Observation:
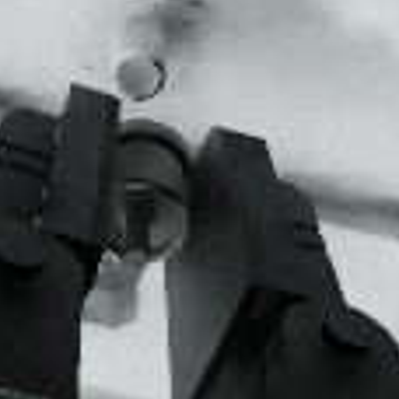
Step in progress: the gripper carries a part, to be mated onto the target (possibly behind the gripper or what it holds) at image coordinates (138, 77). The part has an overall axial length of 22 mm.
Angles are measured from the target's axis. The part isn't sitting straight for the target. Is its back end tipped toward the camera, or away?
Away

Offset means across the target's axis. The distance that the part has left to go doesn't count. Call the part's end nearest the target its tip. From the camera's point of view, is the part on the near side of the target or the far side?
The far side.

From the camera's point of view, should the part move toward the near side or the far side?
Toward the near side.

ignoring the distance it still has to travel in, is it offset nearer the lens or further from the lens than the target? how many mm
further from the lens, 9.4 mm

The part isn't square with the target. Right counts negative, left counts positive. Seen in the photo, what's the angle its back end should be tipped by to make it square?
-2°
